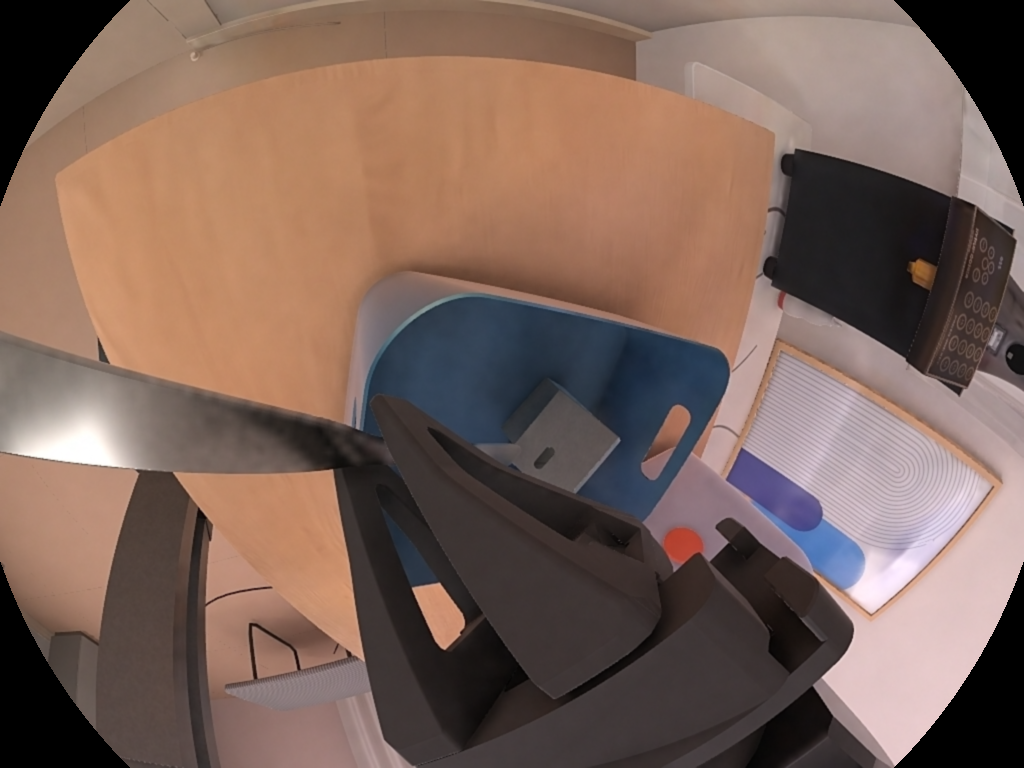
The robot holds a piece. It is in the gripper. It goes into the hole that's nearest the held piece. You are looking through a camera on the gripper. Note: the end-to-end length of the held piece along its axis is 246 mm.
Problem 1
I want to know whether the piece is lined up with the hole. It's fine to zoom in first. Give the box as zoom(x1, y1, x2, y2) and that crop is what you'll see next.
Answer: zoom(470, 410, 570, 510)
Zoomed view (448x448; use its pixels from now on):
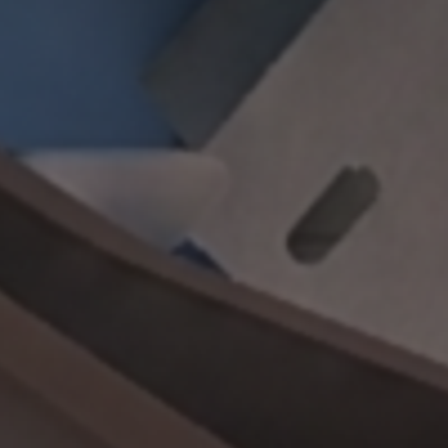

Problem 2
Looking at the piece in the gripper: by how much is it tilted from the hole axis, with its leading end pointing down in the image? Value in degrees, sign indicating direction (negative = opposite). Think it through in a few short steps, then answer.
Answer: Leading end at (200, 206)
30 mm back along its center line: (108, 205)
If it were straight, that would be at (112, 202)
The difference has a component of 3.4 px down in the image
At about 9.83 px/mm, that's 3.4 / 9.83 = 0.3 mm
Its tail end leans asin(0.3 / 30) = 1° that way, so its leading end points up in the image
So: -1

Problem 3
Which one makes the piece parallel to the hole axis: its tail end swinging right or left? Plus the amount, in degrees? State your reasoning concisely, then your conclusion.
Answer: Leading end at (200, 206)
30 mm back along its center line: (108, 205)
If it were straight, that would be at (112, 202)
The difference has a component of 4.5 px left
At about 9.28 px/mm, that's 4.5 / 9.28 = 0.5 mm
Its tail end leans asin(0.5 / 30) = 1° that way, so its leading end points right
So: 1° right

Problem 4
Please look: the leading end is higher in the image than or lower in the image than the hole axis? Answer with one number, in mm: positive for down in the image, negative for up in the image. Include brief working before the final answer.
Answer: Leading end at (200, 206), hole at (332, 214)
Gap along the axis ≈ 33.9 mm
Pushed straight in, it lands at (273, 210)
Its miss has a component of 5.3 px up in the image
Scale that way ≈ 7.27 px/mm
Offset = 5.3 / 7.27 = 0.7 mm
So: -0.7

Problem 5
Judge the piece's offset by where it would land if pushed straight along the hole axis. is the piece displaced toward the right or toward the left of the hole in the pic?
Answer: toward the left
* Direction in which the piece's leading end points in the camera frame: [0.32, 0.19, 0.93]
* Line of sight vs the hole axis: 13°
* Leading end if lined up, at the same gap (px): (268, 212)
